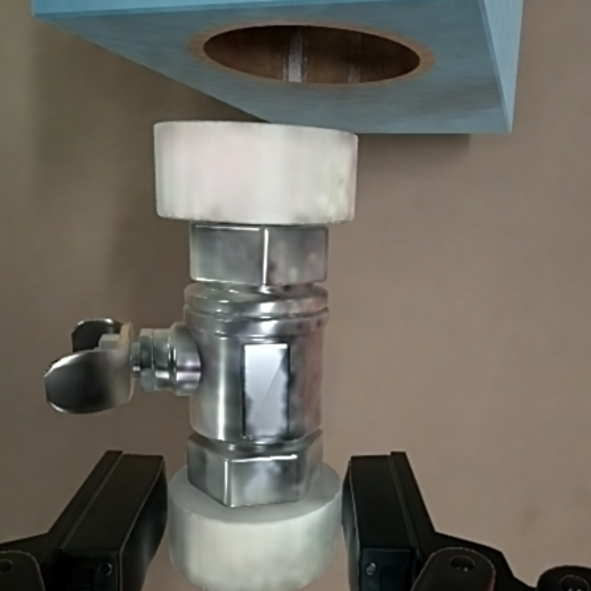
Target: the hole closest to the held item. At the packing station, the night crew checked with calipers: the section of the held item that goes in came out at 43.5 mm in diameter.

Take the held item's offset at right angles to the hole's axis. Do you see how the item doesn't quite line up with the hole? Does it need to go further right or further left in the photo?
It needs to go further right.
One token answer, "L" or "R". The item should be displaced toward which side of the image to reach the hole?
R
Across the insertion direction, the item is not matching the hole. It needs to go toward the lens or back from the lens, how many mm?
Toward the lens, 3.0 mm.
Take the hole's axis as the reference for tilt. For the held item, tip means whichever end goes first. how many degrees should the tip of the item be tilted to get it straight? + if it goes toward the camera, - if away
-4°
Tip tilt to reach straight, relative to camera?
4° away from the camera.
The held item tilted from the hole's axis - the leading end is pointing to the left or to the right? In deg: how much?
0 deg
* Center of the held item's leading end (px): [258, 131]
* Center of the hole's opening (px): [312, 59]
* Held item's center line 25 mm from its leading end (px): [257, 247]
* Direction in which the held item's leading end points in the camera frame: [0.04, -0.96, -0.27]
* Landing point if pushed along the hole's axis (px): [259, 58]
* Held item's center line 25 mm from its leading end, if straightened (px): [256, 247]
